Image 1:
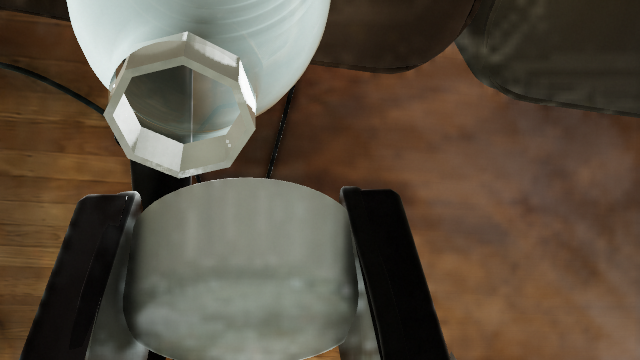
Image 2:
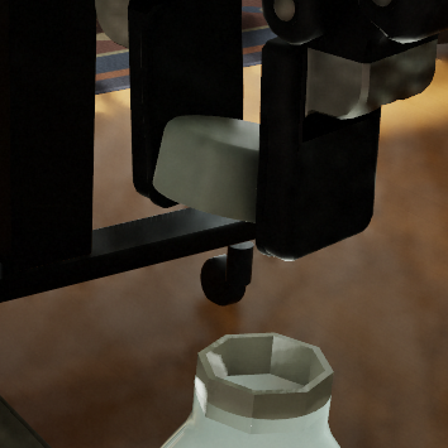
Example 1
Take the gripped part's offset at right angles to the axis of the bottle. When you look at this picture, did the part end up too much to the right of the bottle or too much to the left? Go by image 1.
right
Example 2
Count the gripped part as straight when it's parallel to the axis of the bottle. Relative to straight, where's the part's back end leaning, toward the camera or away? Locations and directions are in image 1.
It's leaning away from the camera.
